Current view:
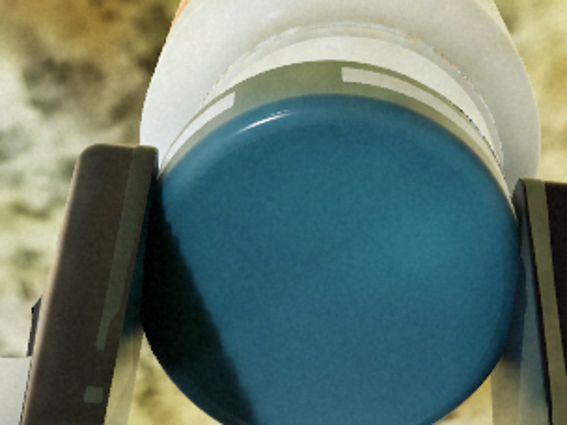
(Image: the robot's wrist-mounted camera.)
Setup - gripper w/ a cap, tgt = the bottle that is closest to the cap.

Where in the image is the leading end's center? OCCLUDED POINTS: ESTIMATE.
(329, 231)
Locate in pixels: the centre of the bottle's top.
(345, 225)
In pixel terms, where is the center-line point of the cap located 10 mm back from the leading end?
(330, 271)
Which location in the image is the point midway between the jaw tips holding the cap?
(331, 216)
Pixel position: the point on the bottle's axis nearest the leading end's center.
(346, 235)
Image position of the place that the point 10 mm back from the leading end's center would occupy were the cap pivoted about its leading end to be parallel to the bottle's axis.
(330, 271)
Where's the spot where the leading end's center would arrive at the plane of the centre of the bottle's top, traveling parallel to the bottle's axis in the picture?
(329, 221)
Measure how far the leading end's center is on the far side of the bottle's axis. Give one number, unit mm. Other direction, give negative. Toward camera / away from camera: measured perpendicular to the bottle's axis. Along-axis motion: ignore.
-0.5
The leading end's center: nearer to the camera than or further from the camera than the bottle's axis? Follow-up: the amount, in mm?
0.5 mm nearer
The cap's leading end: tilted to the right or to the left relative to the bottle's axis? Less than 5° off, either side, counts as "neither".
neither
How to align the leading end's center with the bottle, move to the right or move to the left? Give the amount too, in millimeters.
1.7 mm right
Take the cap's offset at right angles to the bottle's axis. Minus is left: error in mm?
-1.7 mm
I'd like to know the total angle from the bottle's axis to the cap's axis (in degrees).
0
